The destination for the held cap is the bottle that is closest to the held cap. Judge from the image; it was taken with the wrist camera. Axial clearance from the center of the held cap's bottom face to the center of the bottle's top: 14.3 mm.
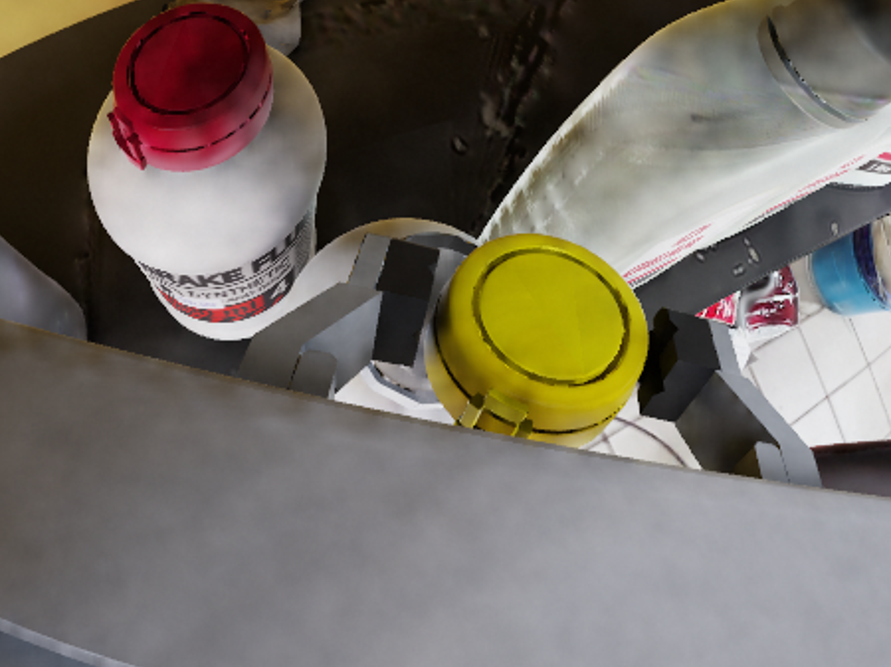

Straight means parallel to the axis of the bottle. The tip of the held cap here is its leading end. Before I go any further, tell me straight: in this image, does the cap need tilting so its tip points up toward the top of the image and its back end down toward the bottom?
Yes

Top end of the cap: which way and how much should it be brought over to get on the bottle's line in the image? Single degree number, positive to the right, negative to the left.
3°

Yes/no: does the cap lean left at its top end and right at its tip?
yes

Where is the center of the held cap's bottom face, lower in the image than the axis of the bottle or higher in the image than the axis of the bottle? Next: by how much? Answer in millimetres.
12.9 mm lower

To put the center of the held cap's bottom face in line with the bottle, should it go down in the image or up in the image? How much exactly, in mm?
12.9 mm up
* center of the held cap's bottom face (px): (524,363)
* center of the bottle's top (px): (439,312)
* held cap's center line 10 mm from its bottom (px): (538,338)
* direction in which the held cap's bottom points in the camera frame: [-0.36, 0.48, 0.80]
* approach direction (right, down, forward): [-0.44, 0.14, 0.89]
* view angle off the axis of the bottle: 18°
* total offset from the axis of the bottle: 20.4 mm
